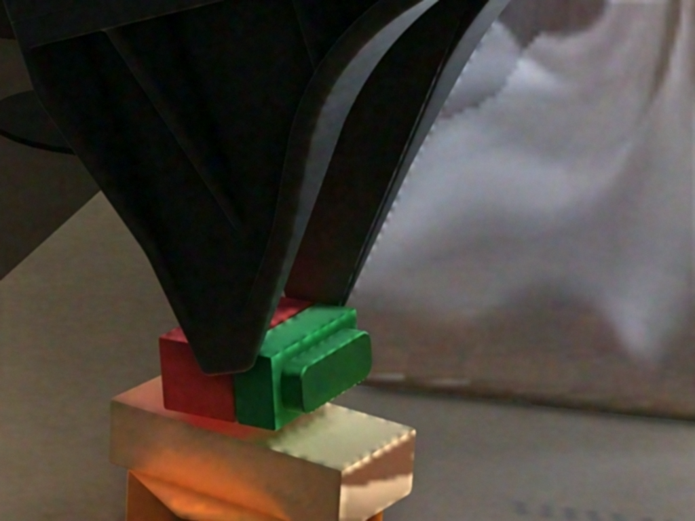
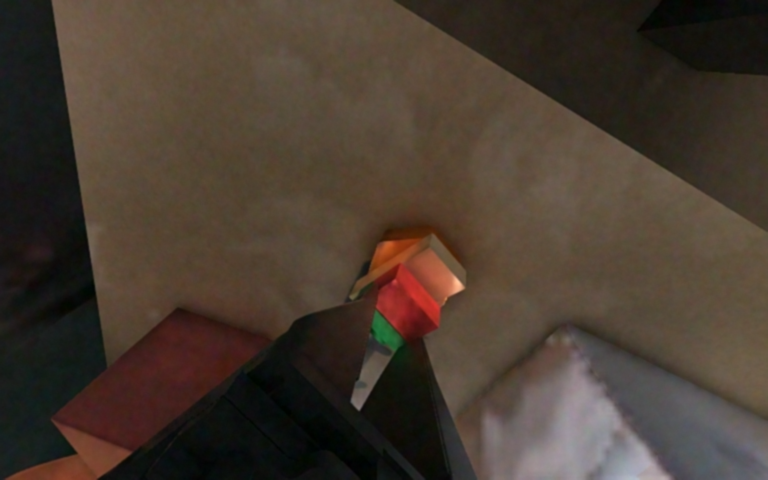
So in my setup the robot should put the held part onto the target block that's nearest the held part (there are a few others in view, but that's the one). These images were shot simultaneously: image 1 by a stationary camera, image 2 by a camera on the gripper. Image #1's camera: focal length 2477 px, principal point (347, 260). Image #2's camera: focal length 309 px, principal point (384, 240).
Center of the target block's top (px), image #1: (262, 412)
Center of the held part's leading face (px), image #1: (262, 394)
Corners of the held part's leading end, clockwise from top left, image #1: (162, 410), (250, 359), (360, 379), (276, 432)
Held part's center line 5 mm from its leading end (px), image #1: (261, 372)
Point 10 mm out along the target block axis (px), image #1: (264, 367)
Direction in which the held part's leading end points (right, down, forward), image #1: [0.05, 0.95, 0.32]
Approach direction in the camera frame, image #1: [-0.06, 0.95, 0.32]
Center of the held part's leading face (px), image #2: (400, 297)
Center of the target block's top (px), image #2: (403, 293)
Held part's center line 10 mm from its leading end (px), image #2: (396, 309)
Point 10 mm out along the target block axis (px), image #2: (399, 306)
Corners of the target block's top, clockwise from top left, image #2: (347, 297), (429, 246), (467, 289), (382, 330)
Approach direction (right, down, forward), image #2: [0.24, -0.50, 0.83]
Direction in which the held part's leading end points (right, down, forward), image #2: [0.21, -0.41, 0.89]
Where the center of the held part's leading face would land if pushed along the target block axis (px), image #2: (401, 292)
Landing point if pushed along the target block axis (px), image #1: (261, 413)
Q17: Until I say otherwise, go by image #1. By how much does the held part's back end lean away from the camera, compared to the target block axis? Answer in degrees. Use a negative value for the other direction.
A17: 0
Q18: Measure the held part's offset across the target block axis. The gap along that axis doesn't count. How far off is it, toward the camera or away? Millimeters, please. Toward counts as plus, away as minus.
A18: +1 mm
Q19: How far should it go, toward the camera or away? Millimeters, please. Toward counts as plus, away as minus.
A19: -1 mm
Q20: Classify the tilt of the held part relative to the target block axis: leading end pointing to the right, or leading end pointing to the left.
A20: Right
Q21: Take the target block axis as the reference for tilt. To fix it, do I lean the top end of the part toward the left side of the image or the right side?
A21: Right side
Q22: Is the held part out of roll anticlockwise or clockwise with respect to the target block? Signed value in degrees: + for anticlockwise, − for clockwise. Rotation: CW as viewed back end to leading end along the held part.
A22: 0
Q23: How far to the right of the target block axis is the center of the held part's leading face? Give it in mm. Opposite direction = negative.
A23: 0
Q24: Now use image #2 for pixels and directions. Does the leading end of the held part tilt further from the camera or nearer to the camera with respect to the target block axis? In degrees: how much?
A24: 6° further
